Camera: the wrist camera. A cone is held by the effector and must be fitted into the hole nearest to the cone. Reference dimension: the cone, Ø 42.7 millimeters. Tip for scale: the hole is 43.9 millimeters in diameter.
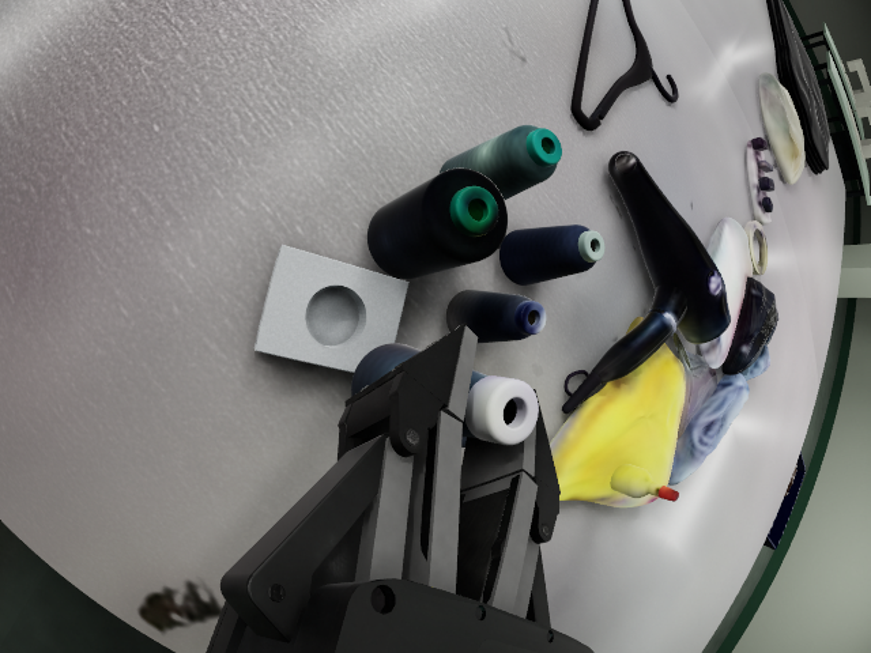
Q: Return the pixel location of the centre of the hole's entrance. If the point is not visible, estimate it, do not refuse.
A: (336, 316)

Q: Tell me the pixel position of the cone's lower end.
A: (392, 388)

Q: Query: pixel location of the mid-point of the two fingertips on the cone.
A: (474, 379)

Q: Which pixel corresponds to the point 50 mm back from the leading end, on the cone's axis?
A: (445, 399)

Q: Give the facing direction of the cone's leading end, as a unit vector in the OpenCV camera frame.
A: [-0.48, 0.04, 0.87]

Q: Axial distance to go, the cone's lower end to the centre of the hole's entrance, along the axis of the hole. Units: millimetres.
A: Can't tell exactly from nearly end-on: about 97 to 128 mm. A look from the side would settle it.

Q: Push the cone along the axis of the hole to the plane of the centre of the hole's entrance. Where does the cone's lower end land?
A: (341, 363)

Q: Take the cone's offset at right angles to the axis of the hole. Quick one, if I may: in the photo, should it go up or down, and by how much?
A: Up, 33.0 mm

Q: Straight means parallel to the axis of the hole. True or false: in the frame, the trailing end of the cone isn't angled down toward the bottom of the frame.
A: True

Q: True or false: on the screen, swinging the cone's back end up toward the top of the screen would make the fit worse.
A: True

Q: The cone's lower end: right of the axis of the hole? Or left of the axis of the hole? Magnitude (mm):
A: right, 3.5 mm

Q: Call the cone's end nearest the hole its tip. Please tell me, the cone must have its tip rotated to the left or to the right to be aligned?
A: To the right.

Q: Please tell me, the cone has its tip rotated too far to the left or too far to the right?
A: Too far to the left.
